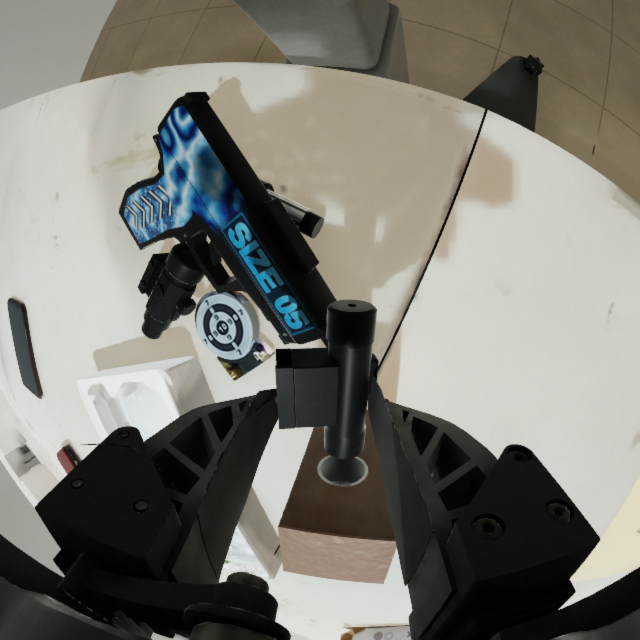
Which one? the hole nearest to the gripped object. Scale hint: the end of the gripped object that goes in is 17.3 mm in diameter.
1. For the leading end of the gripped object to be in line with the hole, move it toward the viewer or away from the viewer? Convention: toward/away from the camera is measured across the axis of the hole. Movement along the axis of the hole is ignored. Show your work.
Leading end at [343, 447], hole at [342, 468]
Gap along the axis ≈ 17.1 mm
Pushed straight in, it lands at [341, 474]
Its miss has a component of 6.0 px toward the viewer
Scale that way ≈ 1.4 px/mm
Offset = 6.0 / 1.4 = 4.3 mm
Answer: away
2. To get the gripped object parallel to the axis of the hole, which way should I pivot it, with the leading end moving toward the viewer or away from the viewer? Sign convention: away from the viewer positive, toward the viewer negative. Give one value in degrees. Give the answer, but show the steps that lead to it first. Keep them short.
If it were straight, the gripped object would be seen about 52° from end-on
It's seen about 48° from end-on
Its rear end leans 52 - 48 = 4° toward the viewer, so its leading end points away from the viewer
Answer: -4
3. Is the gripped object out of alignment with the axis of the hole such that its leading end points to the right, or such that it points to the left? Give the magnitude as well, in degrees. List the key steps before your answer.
Leading end at [343, 447]
50 mm back along its center line: [350, 342]
If it were straight, that would be at [350, 339]
The difference has a component of 0.1 px to the left
At about 2.74 px/mm, that's 0.1 / 2.74 = 0.0 mm
Its rear end leans asin(0.0 / 50) = 0° that way
Answer: 0°
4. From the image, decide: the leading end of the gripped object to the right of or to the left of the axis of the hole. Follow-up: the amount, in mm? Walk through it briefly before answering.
Leading end at [343, 447], hole at [342, 468]
Gap along the axis ≈ 17.1 mm
Pushed straight in, it lands at [341, 474]
Its miss has a component of 0.7 px to the left
Scale that way ≈ 2.13 px/mm
Offset = 0.7 / 2.13 = 0.3 mm
Answer: left, 0.3 mm
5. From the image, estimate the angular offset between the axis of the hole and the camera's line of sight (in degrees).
48°
